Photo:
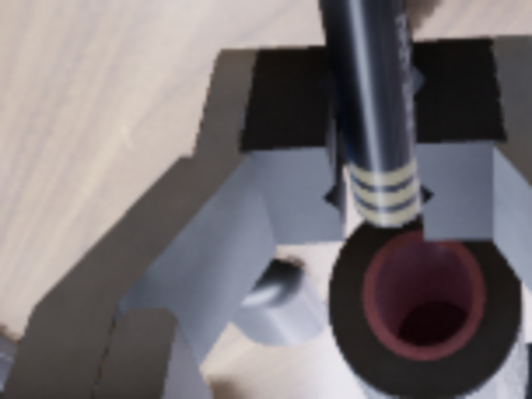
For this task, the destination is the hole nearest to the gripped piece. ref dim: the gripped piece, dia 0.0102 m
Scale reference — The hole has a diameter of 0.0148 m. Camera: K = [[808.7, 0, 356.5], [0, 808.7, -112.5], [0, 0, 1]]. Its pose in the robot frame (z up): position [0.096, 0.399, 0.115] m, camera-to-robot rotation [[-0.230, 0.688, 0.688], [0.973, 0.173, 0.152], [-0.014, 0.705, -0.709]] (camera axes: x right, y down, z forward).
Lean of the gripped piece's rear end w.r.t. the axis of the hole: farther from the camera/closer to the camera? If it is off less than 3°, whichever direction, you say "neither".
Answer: Farther
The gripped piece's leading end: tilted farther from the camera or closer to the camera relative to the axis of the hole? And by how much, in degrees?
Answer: Closer, 10°
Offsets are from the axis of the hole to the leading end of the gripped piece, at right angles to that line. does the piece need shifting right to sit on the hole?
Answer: yes
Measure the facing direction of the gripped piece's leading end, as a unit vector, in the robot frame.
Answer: [0.93, 0.33, 0.19]
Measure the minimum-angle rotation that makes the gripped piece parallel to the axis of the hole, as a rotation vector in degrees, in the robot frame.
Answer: [-4, 10, 3]
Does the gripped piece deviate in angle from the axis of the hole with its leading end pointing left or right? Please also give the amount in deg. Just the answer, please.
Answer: Left, 6°
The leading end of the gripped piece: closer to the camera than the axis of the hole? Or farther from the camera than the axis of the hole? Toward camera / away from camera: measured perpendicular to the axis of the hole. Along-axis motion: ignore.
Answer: Farther
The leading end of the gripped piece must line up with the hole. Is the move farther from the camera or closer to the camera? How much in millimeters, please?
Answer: Closer, 6.3 mm
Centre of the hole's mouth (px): (423, 291)
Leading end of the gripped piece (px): (390, 200)
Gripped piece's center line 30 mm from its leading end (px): (369, 45)
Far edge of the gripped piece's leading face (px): (380, 170)
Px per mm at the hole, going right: 6.7
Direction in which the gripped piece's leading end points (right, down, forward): [0.11, 0.83, 0.55]
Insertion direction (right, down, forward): [0.16, 0.70, 0.69]
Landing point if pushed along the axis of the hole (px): (405, 252)
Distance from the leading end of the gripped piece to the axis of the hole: 6.3 mm
